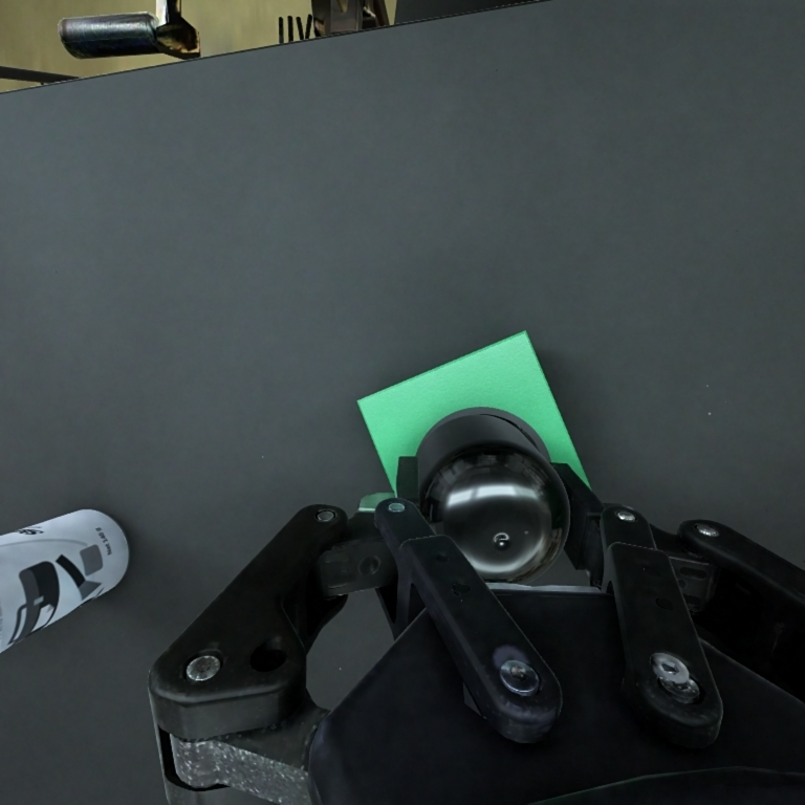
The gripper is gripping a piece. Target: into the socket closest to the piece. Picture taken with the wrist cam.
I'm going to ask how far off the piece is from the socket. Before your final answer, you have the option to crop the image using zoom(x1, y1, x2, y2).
zoom(350, 340, 580, 570)
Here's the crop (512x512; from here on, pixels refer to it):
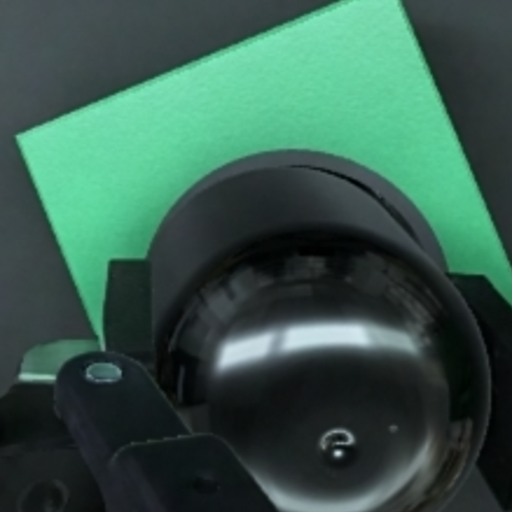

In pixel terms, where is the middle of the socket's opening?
[292, 302]

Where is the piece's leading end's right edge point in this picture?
[417, 298]

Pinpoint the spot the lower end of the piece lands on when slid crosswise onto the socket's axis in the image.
[294, 308]

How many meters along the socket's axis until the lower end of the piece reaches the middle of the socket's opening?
Hard to tell from nearly end-on: about 0.001 to 0.021 m. A look from the side would help.

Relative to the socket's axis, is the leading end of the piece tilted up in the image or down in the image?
up

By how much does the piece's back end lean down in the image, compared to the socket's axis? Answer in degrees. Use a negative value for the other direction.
10

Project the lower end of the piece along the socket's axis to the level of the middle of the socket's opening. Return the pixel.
[276, 294]

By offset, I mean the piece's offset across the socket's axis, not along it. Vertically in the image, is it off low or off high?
High

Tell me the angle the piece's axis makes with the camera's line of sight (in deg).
24

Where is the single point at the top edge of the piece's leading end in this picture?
[282, 165]

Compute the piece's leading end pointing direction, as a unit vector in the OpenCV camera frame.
[0.01, -0.21, 0.98]

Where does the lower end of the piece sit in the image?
[277, 301]
